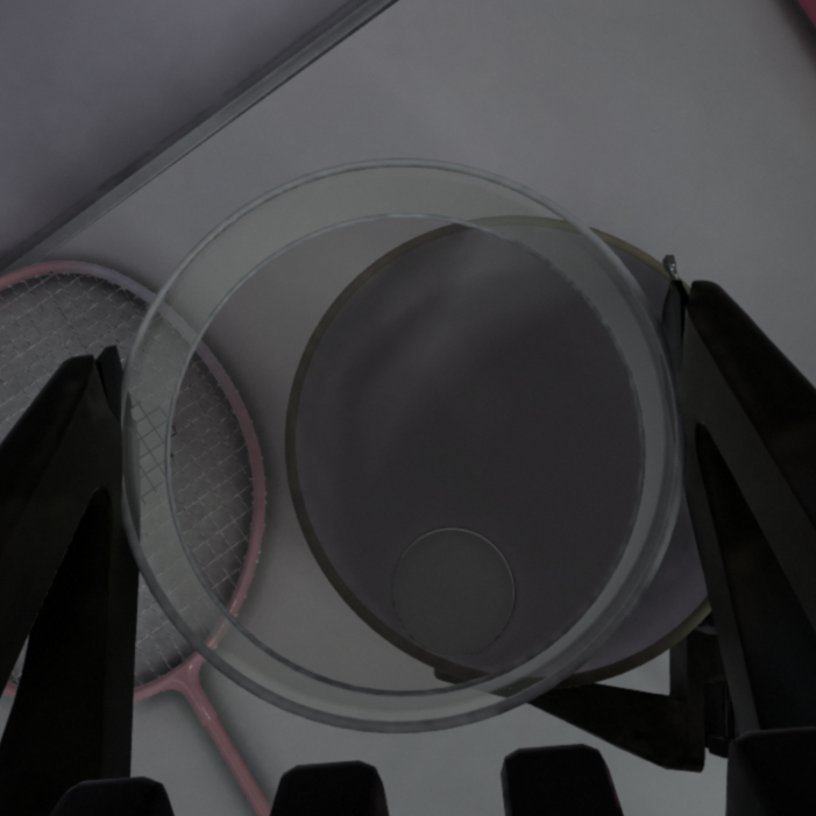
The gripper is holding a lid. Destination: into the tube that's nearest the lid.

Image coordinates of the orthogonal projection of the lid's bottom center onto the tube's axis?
(527, 417)

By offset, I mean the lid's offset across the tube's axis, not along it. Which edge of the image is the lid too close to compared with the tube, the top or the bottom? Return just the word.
bottom

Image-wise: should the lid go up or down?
Up

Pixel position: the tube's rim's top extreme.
(509, 222)

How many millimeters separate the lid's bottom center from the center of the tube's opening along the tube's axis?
Hard to tell when looking along the axis: roughly 2 to 17 mm. A side view would settle it.

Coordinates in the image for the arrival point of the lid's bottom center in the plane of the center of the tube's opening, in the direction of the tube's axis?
(401, 451)

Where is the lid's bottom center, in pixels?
(399, 437)

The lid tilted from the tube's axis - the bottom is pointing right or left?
right

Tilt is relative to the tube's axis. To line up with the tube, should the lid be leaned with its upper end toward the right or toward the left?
Its upper end should be leaned toward the right.

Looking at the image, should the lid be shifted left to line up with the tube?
No

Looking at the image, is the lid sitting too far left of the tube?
Yes

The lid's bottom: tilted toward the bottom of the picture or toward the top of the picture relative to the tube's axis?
up

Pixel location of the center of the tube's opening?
(521, 432)

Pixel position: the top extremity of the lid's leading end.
(396, 214)

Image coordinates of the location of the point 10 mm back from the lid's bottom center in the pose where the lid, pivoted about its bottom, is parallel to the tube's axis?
(396, 420)

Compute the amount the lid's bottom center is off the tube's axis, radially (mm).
16.5
